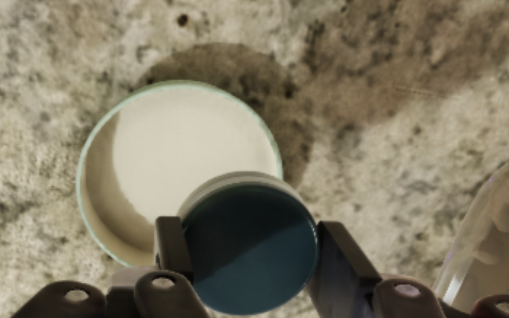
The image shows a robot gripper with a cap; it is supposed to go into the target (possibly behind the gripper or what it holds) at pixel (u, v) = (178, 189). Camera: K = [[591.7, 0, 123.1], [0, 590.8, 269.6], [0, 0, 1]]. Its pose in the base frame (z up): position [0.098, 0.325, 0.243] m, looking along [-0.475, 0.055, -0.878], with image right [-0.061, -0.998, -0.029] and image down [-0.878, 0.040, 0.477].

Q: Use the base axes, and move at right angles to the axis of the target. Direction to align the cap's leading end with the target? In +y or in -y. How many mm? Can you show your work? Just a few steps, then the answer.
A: Move right ≈ -15.5 mm, along [0.22, -0.98, 0.00]
Move away from the camera ≈ -3.3 mm, along [-0.98, -0.22, 0.00]
y: -15.5 × -0.98 + -3.3 × -0.22 = 15.9 mm
So: +y, 15.9 mm

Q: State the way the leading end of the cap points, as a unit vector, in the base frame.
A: [-0.01, -0.02, -1.00]

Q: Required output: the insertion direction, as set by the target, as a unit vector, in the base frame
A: [0.00, 0.00, -1.00]

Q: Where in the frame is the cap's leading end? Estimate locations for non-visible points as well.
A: (240, 236)

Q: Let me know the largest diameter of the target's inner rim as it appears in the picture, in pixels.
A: 199 px

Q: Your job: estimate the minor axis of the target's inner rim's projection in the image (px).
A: 185 px

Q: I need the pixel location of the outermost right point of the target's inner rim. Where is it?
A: (277, 164)

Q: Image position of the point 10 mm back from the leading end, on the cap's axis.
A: (244, 251)

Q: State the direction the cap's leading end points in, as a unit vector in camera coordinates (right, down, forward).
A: [0.05, -0.47, 0.88]

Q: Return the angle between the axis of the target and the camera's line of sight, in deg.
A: 21°

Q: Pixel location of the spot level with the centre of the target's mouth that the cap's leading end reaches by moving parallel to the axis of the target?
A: (223, 186)
